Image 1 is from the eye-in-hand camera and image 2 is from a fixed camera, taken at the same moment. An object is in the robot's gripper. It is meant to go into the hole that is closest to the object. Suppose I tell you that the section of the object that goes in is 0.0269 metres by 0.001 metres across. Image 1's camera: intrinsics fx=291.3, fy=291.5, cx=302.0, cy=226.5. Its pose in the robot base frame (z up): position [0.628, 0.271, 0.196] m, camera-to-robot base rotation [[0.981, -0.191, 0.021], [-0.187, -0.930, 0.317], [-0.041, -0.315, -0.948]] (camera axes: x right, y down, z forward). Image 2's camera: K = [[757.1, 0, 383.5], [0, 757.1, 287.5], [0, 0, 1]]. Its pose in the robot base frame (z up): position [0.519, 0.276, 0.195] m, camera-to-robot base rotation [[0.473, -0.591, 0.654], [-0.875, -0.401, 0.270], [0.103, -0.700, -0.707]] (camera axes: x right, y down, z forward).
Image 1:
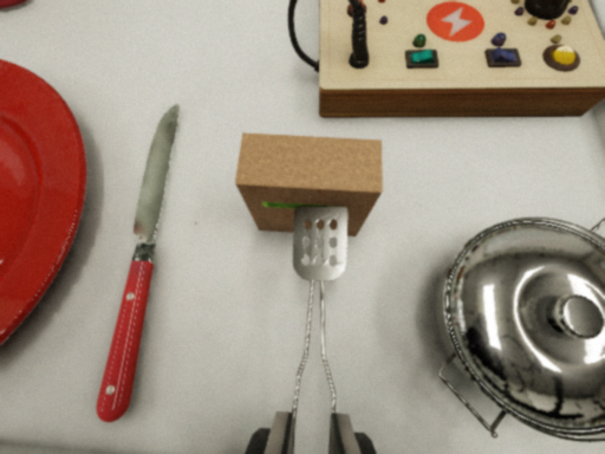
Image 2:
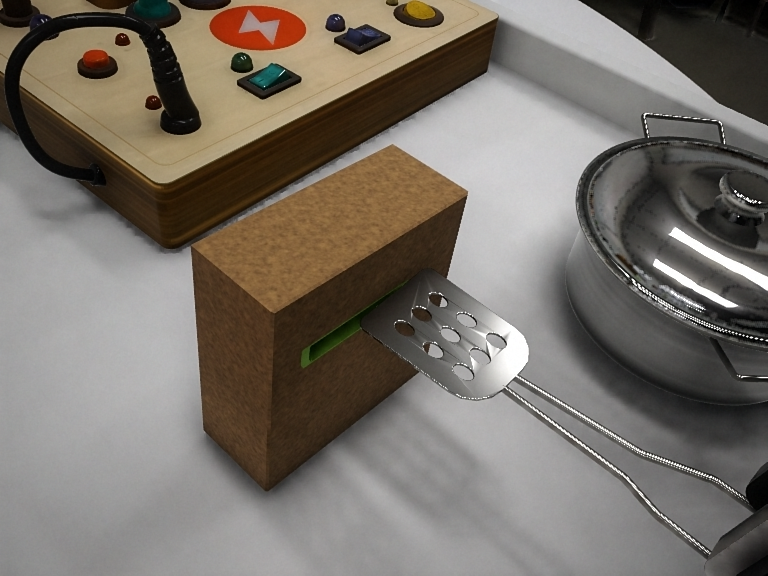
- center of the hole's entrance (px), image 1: (298, 206)
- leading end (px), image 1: (321, 206)
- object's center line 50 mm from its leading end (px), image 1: (316, 309)
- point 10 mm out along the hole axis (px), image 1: (296, 224)
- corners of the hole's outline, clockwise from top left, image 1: (266, 202), (329, 205), (328, 210), (267, 206)
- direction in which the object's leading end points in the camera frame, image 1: [0.06, -0.94, 0.32]
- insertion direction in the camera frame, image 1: [0.07, -0.95, 0.31]
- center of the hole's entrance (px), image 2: (357, 322)
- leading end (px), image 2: (392, 293)
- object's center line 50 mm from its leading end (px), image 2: (559, 413)
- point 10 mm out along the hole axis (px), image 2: (387, 345)
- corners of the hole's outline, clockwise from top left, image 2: (309, 346), (402, 284), (399, 301), (308, 363)
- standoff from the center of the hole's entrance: 0.4 mm
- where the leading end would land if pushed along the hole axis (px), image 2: (391, 292)
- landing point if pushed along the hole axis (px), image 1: (321, 205)
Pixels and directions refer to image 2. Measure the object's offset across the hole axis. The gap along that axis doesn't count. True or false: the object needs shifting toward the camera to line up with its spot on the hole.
True
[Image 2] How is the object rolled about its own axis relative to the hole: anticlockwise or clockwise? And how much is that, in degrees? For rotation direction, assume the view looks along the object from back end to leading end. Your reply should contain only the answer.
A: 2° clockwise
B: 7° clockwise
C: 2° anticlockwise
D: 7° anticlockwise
D
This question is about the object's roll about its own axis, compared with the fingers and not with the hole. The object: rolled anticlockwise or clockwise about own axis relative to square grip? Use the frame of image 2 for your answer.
anticlockwise
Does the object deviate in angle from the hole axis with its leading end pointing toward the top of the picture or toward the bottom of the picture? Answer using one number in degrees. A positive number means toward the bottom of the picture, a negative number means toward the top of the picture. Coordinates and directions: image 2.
1
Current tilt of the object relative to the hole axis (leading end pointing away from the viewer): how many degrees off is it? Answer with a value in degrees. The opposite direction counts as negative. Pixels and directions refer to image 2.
0
